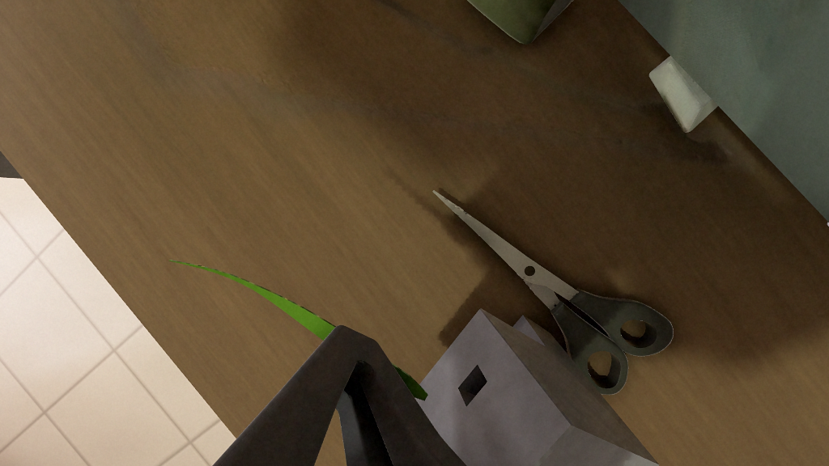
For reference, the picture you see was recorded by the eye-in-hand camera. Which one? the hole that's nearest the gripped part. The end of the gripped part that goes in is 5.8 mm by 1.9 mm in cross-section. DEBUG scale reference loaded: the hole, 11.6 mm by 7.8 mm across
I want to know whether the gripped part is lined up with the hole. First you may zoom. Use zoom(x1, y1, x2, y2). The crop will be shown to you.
zoom(360, 276, 550, 466)
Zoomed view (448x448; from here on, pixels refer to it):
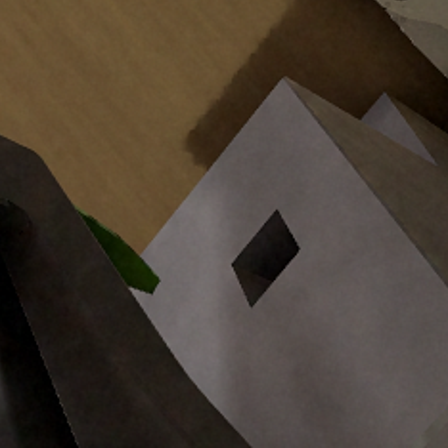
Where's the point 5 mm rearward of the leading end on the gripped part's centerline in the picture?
x=124, y=265
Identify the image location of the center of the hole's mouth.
x=264, y=257
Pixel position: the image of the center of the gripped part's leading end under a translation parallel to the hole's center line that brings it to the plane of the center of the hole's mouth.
x=247, y=319
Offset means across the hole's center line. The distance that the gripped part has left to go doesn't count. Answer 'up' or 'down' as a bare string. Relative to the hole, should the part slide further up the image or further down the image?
up
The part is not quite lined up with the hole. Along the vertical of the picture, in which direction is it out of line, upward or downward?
Downward
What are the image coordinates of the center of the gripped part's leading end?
x=154, y=284
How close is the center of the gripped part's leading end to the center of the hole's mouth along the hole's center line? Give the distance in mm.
17 mm
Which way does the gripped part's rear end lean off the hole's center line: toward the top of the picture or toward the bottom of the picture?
up
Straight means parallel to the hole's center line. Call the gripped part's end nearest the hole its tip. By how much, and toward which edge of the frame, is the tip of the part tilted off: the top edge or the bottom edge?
8.6° toward the bottom edge
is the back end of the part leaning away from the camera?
yes
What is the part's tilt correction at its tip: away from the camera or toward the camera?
The tip needs 13.5° away from the camera.
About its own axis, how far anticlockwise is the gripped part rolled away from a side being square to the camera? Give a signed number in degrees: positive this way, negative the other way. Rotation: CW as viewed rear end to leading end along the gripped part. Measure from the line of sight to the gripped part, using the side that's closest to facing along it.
-12.6
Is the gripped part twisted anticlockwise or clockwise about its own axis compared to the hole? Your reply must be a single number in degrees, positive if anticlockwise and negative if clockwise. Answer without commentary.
+20.5
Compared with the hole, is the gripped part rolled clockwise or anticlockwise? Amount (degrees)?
20.5 degrees anticlockwise
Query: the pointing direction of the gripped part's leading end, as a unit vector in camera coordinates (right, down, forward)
[0.82, 0.57, 0.09]
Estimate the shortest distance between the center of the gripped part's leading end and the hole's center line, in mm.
9
